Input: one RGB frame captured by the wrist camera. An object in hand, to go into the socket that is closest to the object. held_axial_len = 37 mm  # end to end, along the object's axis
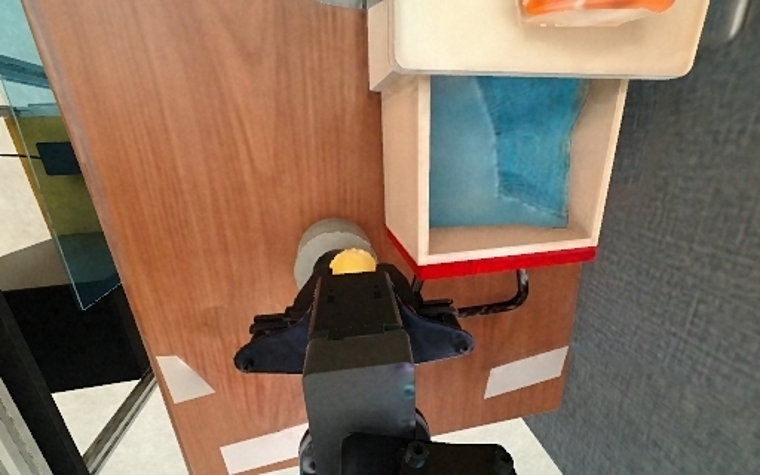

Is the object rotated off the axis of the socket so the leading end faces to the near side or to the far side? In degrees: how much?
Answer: 4° to the near side
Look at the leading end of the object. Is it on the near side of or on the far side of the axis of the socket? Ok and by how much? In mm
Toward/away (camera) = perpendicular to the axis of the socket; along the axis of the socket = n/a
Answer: 1.1 mm to the near side
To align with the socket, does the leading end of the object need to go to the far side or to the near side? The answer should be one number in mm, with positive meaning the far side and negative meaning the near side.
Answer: +1.1
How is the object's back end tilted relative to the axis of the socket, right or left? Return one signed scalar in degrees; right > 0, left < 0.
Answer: -4
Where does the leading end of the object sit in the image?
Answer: (352, 268)
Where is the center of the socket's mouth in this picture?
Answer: (337, 271)
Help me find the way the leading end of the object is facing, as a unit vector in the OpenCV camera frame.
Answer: [-0.12, -0.37, 0.92]
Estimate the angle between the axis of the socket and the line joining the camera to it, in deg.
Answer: 24
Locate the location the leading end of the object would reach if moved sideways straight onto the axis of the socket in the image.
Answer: (337, 272)
